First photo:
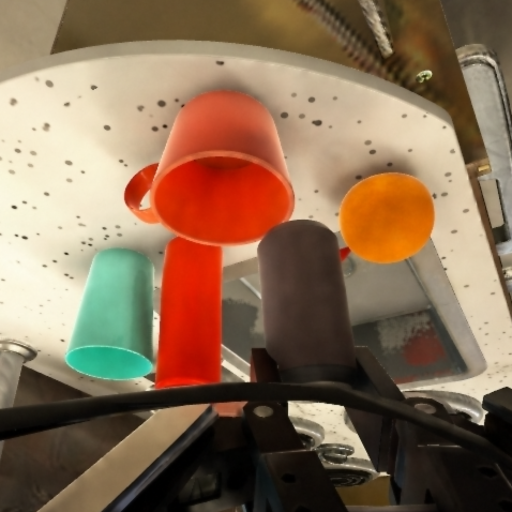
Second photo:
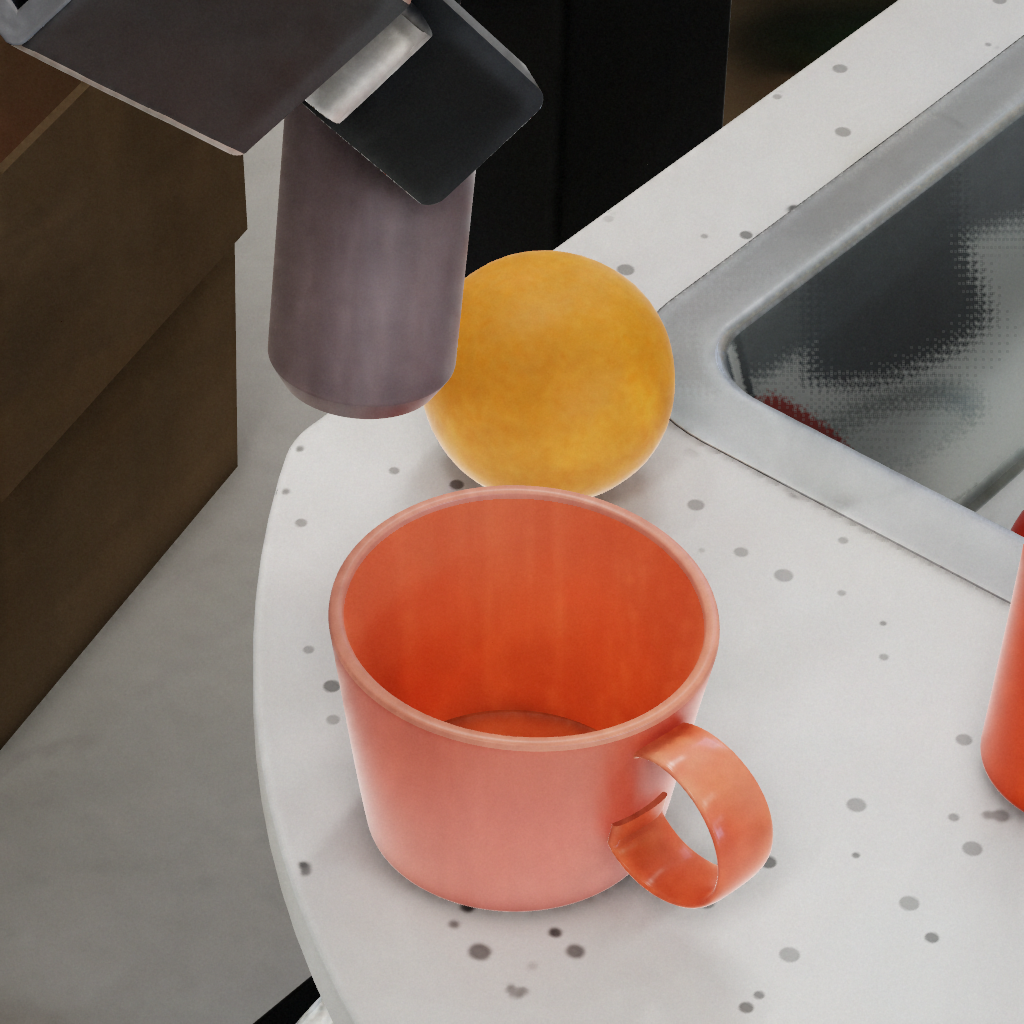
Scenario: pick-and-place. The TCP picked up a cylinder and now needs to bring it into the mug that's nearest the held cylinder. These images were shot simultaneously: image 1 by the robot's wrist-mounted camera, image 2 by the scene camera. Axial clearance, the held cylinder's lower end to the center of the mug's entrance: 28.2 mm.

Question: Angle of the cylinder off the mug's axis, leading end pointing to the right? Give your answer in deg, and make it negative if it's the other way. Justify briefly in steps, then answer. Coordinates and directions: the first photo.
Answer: Leading end at [296, 237]
30 mm back along its center line: [305, 317]
If it were straight, that would be at [299, 314]
The difference has a component of 7.1 px to the right
At about 3.16 px/mm, that's 7.1 / 3.16 = 2.2 mm
Its tail end leans asin(2.2 / 30) = 4° that way, so its leading end points to the left
=> -4
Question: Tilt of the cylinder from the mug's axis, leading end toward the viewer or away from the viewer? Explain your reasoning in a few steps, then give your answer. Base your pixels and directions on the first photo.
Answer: If it were straight, the cylinder would be seen about 53° from end-on
It's seen about 59° from end-on
Its tail end leans 59 - 53 = 6° away from the viewer, so its leading end points toward the viewer
=> Toward
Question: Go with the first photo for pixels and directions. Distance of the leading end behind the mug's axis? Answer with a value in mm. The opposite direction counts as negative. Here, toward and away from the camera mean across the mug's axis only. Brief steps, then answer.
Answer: The first photo: leading end at [296, 237], mug at [221, 205]
The second photo: leading end at [359, 376], mug at [525, 612]
Let g be the gap along the axis, d the offset away from the first photo's camera, and s the offset to the right in the first photo
s ≈ 27.5 mm
In the first photo it looks 9.9 mm out along the axis: 0.76 g + 0.64 d - 0.05 s = 9.9
In the second photo it looks -25.9 mm across the axis (right is positive): 0.91 d - 0.42 s = -25.9
Solving: g = 28.1 mm, d = -15.8 mm
=> -15.8
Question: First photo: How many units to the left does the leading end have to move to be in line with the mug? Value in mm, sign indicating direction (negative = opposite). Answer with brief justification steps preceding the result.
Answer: Leading end at [296, 237], mug at [221, 205]
Gap along the axis ≈ 28.2 mm
Pushed straight in, it lands at [293, 176]
Its miss has a component of 71.5 px to the right
Scale that way ≈ 2.6 px/mm
Offset = 71.5 / 2.6 = 27.5 mm
=> 27.5
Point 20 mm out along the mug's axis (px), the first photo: [219, 245]
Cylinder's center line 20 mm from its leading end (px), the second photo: [370, 259]
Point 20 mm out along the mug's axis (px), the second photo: [530, 509]
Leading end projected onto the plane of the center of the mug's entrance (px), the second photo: [358, 523]
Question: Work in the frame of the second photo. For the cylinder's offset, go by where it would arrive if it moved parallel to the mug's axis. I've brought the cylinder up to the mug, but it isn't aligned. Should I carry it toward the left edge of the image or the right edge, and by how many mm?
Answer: The right edge, 25.3 mm
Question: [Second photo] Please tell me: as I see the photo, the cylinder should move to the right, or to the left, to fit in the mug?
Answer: To the right
